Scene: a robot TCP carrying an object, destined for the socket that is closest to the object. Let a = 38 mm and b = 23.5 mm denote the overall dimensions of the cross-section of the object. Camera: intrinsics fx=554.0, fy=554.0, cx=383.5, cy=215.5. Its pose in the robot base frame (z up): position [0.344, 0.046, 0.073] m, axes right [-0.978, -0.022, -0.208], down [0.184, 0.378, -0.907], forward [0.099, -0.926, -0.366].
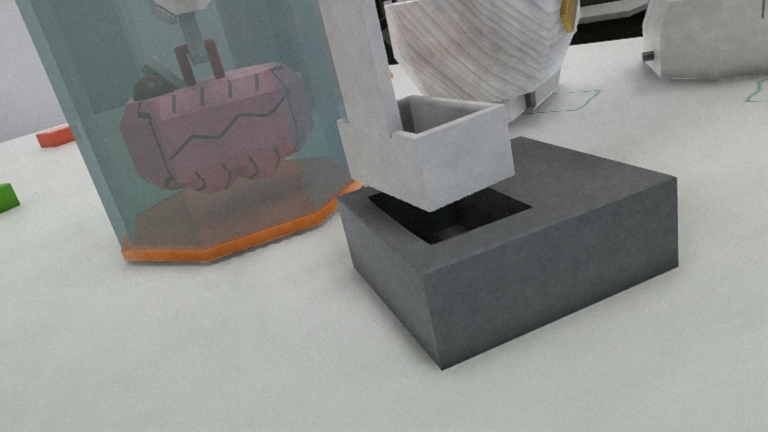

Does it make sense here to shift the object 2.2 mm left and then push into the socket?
No. That move goes the wrong way. Roll the object 7 deg clockwise, as seen from its back end. Move the object 2.2 mm right. Then push it straight in.
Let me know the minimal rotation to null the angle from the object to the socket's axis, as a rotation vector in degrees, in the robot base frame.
[1, -1, 0]
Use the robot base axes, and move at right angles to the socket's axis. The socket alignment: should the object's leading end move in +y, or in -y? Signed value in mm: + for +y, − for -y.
-0.3
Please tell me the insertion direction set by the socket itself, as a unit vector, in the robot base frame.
[0.00, 0.00, -1.00]
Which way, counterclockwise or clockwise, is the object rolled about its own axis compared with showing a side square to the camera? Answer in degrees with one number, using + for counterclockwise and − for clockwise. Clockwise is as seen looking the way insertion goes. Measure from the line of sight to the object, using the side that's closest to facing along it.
+29
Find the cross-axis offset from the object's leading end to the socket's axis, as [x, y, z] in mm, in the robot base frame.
[-2.2, -0.3, 0.0]
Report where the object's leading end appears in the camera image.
(426, 177)
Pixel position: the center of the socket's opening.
(440, 201)
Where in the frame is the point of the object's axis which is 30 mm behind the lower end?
(400, 51)
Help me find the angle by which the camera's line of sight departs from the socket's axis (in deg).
69 deg
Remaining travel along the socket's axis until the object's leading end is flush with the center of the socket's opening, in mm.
7.0 mm
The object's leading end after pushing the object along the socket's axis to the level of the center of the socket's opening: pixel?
(431, 204)
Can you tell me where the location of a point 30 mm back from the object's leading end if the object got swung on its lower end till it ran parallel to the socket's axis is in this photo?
(402, 50)
